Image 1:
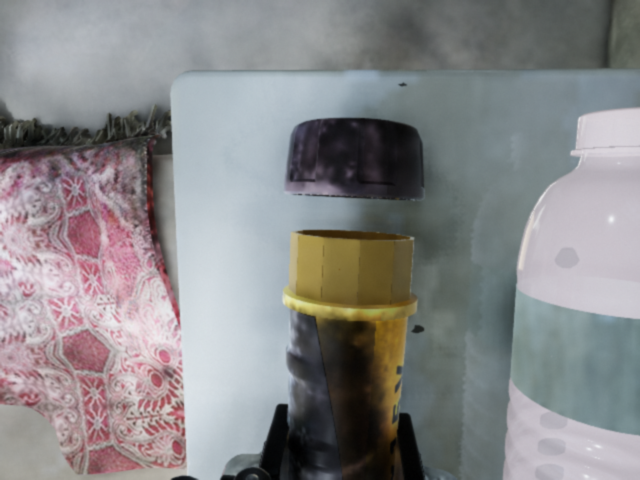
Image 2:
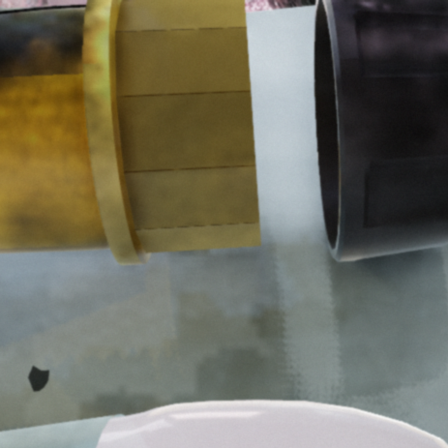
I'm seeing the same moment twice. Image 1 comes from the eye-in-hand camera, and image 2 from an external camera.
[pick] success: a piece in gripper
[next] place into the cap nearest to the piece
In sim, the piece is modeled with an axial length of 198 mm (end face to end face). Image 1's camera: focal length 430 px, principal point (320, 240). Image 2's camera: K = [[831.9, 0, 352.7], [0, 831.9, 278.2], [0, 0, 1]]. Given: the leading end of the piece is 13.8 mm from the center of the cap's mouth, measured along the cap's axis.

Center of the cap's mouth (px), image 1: (353, 197)
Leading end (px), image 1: (352, 234)
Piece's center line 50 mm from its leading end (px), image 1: (345, 364)
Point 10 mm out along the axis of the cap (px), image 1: (351, 223)
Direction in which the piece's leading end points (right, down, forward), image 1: [0.05, -0.99, -0.09]
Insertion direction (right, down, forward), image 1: [0.05, -0.99, -0.09]
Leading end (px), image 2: (253, 124)
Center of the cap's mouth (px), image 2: (325, 127)
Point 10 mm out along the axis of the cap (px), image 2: (273, 130)
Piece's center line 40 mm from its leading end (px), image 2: (34, 134)
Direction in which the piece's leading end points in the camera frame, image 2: [0.99, -0.07, 0.11]
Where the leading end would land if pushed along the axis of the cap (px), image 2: (326, 120)
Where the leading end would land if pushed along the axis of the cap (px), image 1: (354, 197)
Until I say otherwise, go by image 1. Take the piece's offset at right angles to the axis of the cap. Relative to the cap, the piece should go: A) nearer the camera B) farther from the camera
B
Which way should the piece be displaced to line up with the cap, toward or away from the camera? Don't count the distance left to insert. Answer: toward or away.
away
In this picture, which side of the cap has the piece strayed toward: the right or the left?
It has strayed toward the right.
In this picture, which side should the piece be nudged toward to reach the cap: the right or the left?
It should be nudged toward the left.
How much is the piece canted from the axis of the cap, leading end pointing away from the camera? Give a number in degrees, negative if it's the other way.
0
